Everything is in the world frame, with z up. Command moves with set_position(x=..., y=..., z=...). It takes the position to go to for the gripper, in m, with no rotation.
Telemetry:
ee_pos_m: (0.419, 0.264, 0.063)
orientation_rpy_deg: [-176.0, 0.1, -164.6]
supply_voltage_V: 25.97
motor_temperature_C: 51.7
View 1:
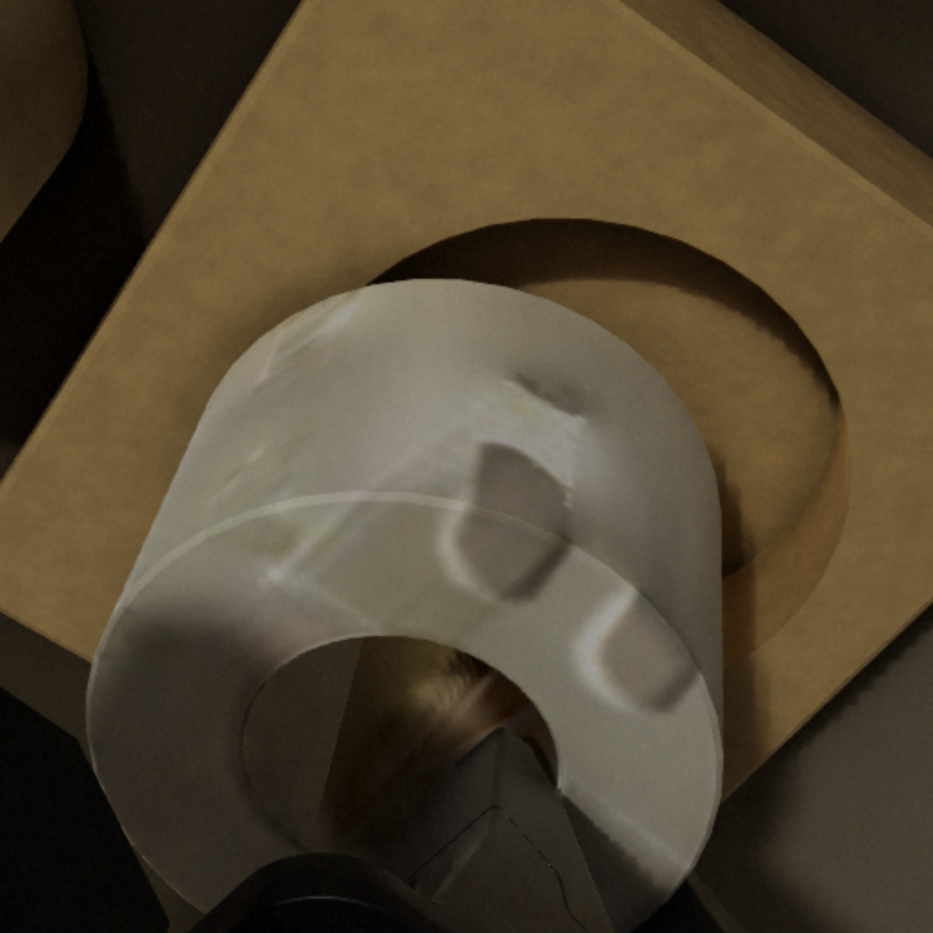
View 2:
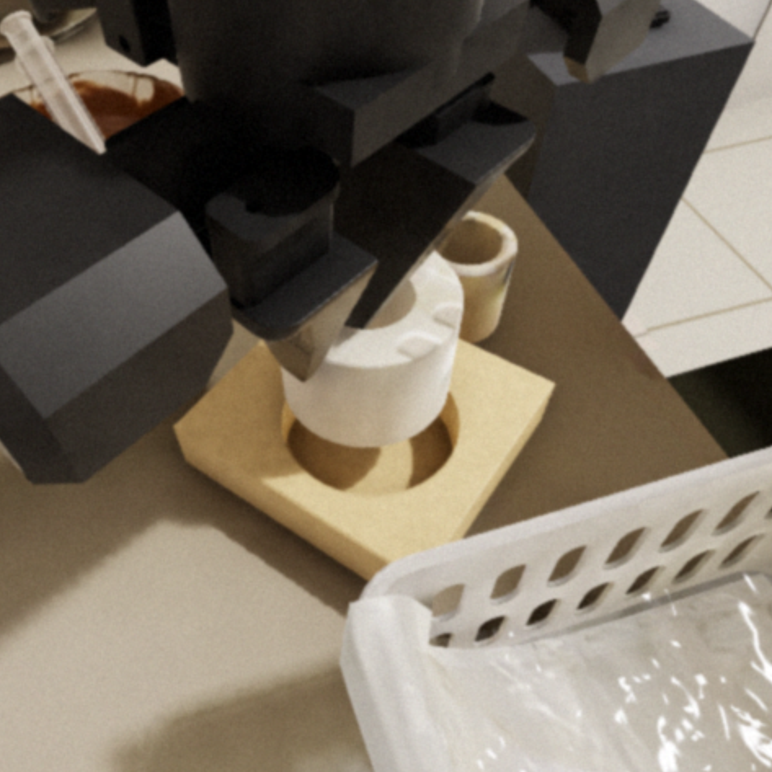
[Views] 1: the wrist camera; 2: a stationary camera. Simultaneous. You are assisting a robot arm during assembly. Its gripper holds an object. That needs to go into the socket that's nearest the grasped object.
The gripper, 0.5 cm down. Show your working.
Now at (0.419, 0.264, 0.063)
Move by (0.000, 0.000, -0.005)
x: 0.419 + 0.000 = 0.419
y: 0.264 + 0.000 = 0.264
z: 0.063 - 0.005 = 0.058
So: set_position(x=0.419, y=0.264, z=0.058)
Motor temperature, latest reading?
51.7 C
